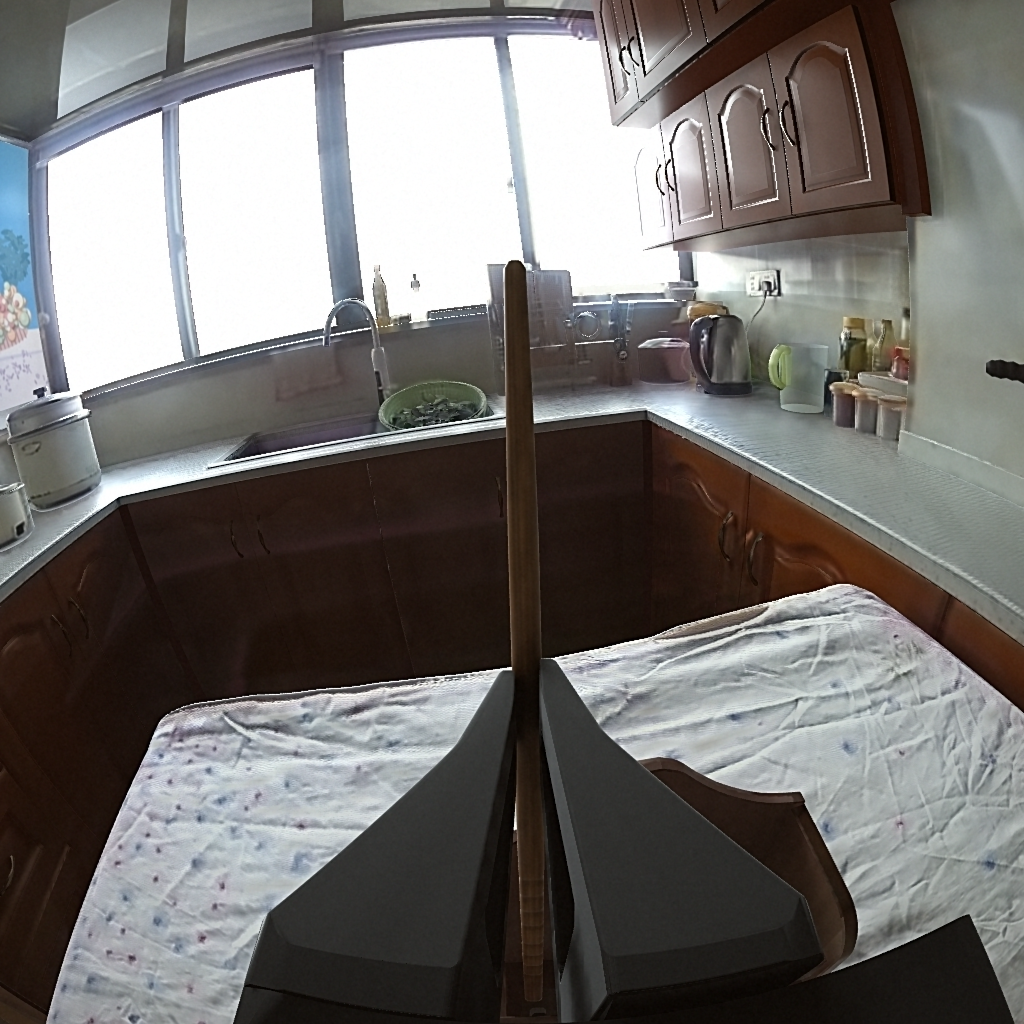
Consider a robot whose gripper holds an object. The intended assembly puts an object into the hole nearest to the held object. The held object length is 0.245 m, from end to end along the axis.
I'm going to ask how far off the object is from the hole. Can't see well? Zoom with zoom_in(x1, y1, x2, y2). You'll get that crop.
zoom_in(510, 924, 610, 1024)
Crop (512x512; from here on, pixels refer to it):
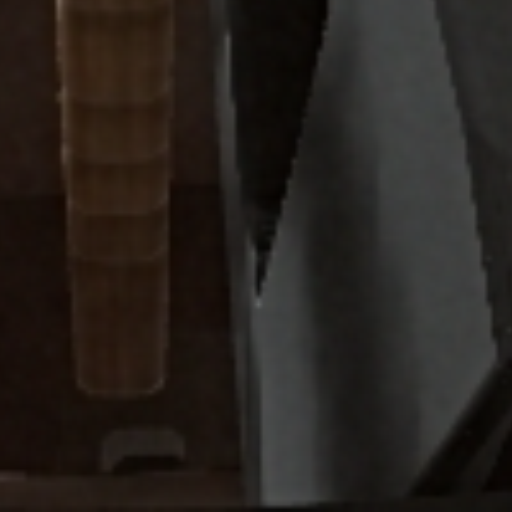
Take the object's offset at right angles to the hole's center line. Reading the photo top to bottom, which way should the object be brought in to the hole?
Toward the top
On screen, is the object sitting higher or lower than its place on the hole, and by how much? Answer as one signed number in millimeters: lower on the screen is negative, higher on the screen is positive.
-1.6 mm
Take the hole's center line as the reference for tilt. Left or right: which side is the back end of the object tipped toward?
Right
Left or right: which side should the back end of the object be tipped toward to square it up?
Left
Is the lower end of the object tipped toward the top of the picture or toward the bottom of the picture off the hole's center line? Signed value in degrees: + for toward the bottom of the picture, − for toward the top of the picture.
7.8
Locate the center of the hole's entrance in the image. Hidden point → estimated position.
(142, 462)
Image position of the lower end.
(120, 362)
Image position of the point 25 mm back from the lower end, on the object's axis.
(118, 246)
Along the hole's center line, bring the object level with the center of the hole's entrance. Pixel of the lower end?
(157, 477)
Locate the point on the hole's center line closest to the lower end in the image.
(102, 346)
